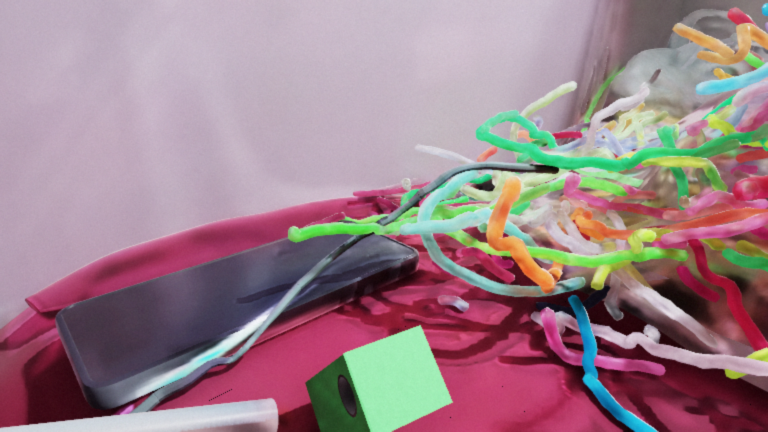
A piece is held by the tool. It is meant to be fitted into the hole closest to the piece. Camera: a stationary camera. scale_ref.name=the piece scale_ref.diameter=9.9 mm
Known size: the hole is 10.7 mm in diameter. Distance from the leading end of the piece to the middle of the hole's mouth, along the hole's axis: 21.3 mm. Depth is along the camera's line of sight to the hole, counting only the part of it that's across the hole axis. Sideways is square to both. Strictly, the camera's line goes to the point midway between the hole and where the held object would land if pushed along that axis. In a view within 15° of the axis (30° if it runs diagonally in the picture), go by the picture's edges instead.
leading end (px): (271, 417)
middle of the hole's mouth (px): (346, 395)
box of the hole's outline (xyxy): [338, 377, 355, 414]
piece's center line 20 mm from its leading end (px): (194, 428)
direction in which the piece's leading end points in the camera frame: [0.84, 0.10, 0.53]
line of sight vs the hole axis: 72 degrees
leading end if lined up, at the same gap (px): (275, 425)
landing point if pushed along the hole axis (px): (342, 389)
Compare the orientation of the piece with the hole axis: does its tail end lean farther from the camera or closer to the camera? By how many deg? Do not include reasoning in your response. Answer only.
closer, 11 degrees
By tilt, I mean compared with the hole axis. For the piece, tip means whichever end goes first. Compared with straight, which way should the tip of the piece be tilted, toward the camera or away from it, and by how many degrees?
Toward the camera, 11°
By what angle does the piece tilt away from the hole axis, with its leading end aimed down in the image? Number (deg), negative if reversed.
13
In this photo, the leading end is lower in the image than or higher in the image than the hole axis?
higher
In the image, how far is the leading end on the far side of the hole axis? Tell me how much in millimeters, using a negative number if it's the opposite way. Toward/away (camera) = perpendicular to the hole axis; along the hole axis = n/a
2
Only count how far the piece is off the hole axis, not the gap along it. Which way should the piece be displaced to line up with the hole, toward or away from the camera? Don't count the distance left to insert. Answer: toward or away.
toward
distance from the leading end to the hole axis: 3 mm
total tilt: 17 degrees
